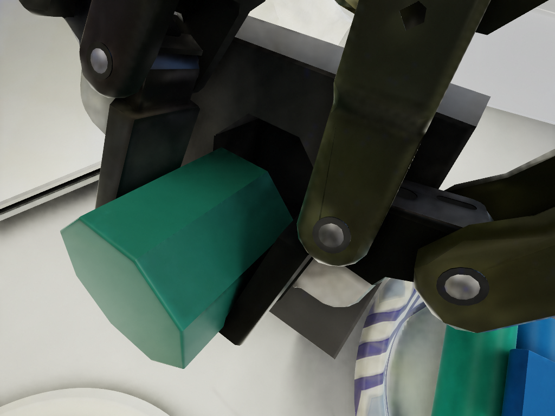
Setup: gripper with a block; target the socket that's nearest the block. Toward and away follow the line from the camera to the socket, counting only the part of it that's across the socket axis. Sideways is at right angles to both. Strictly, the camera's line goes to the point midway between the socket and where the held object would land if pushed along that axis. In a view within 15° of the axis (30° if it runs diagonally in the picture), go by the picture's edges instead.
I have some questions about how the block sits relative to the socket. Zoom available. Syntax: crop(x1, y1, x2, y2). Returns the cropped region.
crop(80, 40, 420, 380)
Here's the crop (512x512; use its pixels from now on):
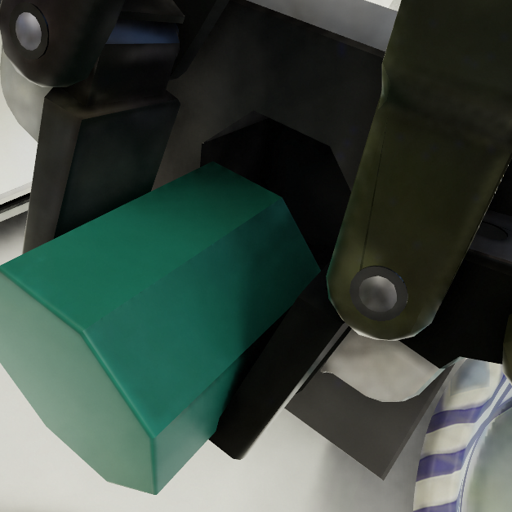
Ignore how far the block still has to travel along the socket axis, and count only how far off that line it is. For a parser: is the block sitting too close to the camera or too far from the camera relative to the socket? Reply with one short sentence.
It is too far from the camera.
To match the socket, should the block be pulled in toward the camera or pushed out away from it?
Pulled in
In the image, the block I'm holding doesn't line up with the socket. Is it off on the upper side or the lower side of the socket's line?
lower
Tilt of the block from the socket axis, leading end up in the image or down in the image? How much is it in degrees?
Up, 2°
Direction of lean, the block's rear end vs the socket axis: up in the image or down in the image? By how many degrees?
Down, 2°
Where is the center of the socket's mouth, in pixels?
(272, 220)
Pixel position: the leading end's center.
(238, 257)
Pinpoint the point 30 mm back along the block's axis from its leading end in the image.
(115, 348)
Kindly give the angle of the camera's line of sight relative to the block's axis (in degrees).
52°
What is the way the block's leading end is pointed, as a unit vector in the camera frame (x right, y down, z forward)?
[0.55, -0.46, 0.70]
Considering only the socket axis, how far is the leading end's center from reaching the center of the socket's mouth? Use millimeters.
6.5 mm
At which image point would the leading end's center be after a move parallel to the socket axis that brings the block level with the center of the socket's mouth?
(258, 244)
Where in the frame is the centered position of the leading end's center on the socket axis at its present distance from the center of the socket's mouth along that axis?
(252, 233)
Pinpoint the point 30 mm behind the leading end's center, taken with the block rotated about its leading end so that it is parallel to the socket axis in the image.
(112, 342)
